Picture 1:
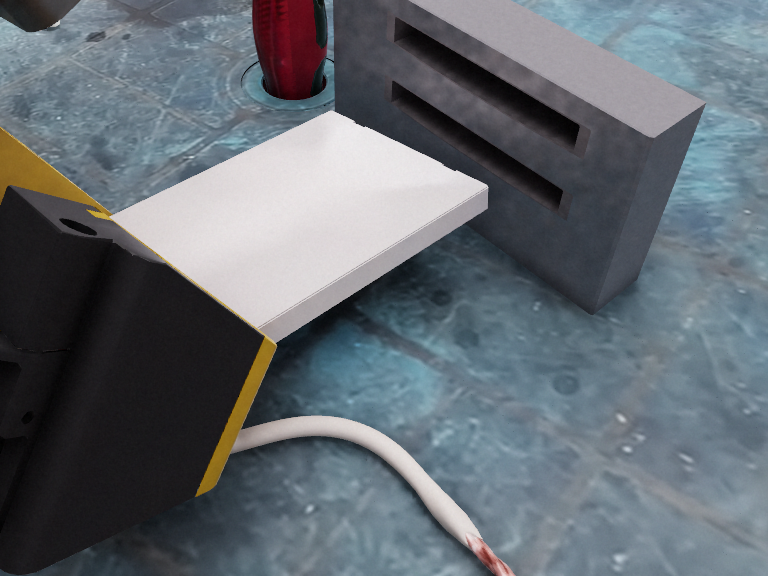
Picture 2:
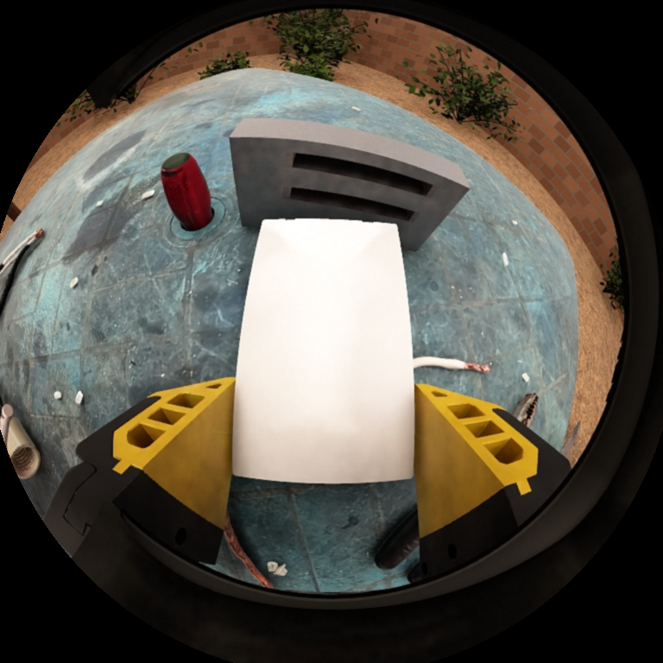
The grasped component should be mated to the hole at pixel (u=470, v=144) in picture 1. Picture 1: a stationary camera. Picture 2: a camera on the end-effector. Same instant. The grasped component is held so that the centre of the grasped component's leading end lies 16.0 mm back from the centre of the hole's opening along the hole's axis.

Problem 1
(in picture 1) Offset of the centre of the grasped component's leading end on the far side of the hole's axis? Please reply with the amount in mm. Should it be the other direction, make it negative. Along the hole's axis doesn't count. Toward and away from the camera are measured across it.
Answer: 10.9
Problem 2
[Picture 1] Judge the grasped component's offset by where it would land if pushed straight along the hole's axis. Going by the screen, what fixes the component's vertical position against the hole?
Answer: Bring it lower
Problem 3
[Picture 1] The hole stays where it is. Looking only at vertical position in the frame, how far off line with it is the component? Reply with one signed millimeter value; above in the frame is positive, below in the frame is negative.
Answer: +7.2 mm
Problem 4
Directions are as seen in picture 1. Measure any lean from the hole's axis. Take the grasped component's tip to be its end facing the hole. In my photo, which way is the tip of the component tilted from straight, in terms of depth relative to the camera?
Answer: Away from the camera
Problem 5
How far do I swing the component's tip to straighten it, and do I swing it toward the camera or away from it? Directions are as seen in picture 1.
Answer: 2°, toward the camera
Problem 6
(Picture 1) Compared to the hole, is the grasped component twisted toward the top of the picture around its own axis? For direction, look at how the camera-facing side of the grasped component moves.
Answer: Yes
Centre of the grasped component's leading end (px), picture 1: [405, 154]
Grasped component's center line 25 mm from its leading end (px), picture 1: [346, 186]
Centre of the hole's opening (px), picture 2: [353, 203]
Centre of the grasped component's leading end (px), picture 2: [329, 223]
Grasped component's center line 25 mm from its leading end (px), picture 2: [328, 260]
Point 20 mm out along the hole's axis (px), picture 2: [354, 228]
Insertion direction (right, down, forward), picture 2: [0.04, -0.96, 0.29]
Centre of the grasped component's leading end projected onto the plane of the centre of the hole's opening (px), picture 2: [330, 203]
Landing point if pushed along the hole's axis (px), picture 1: [440, 134]
